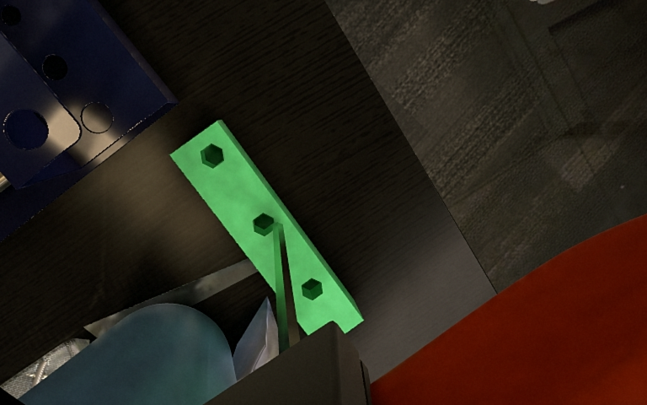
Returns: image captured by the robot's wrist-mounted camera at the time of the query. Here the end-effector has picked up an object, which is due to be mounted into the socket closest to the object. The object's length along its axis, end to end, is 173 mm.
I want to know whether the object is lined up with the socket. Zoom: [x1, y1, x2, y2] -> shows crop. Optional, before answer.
[240, 180, 340, 280]
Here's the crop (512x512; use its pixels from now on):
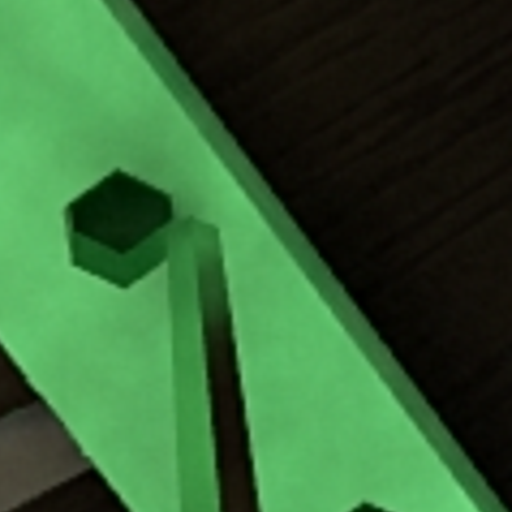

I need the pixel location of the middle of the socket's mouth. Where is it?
[120, 229]

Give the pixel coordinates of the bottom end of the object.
[193, 243]

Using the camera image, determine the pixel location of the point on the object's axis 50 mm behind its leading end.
[243, 388]

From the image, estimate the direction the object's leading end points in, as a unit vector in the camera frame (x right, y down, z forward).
[-0.14, -0.12, 0.98]

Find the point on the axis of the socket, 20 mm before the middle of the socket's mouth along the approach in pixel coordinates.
[122, 289]

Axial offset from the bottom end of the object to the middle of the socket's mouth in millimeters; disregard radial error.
Can't tell exactly when looking along the axis: probably 0 to 19 mm. A side view would help.

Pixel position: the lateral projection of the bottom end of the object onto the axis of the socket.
[120, 230]

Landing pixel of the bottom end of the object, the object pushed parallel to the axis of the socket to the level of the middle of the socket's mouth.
[193, 243]

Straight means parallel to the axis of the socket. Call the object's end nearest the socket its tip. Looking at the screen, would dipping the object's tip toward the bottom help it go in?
No

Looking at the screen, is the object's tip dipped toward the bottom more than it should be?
Yes

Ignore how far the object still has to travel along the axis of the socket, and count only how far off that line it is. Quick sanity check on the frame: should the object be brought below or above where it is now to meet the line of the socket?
Above

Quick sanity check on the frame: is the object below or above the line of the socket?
Below

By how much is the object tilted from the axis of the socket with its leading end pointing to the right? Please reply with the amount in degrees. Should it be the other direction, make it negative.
-1.5

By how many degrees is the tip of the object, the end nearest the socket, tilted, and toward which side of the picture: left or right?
1.5° to the left
